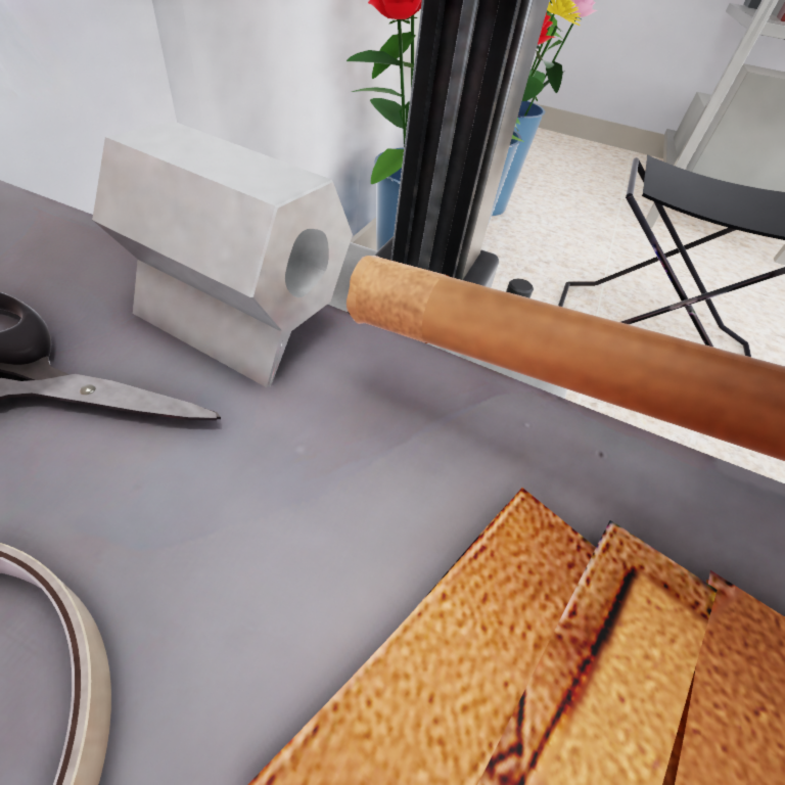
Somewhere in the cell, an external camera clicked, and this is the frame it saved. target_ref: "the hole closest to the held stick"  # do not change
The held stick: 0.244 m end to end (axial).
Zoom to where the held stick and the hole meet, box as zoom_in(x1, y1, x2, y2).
zoom_in(200, 170, 580, 550)
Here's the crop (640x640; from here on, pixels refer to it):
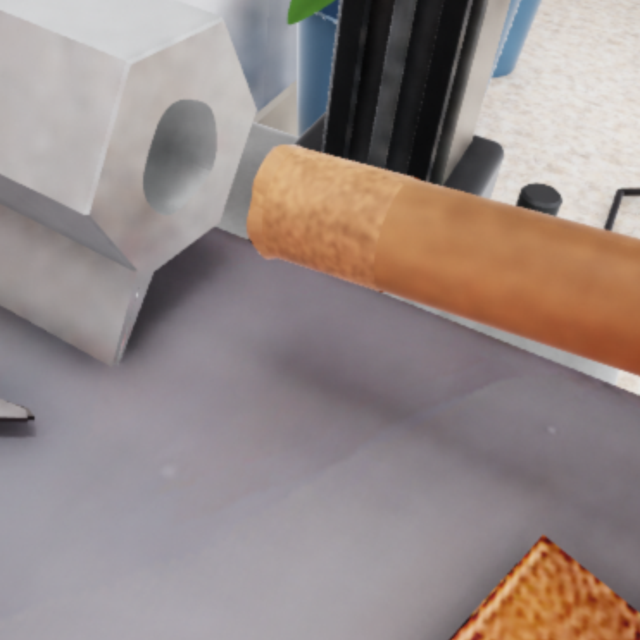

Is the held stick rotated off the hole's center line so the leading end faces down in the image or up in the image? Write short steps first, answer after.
Leading end at [274, 198]
50 mm back along its center line: [575, 288]
If it were straight, that would be at [561, 325]
The difference has a component of 38.7 px up in the image
At about 7.14 px/mm, that's 38.7 / 7.14 = 5.4 mm
Its tail end leans asin(5.4 / 50) = 6° that way, so its leading end points down in the image
Answer: down

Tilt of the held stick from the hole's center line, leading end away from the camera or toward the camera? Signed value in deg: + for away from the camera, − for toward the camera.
4

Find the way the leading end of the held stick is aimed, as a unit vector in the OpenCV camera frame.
[-0.87, -0.34, 0.37]

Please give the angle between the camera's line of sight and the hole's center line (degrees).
58 degrees

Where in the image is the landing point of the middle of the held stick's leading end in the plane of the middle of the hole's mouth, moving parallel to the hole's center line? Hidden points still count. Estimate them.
[181, 157]

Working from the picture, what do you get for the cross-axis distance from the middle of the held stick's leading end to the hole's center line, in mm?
0.4 mm
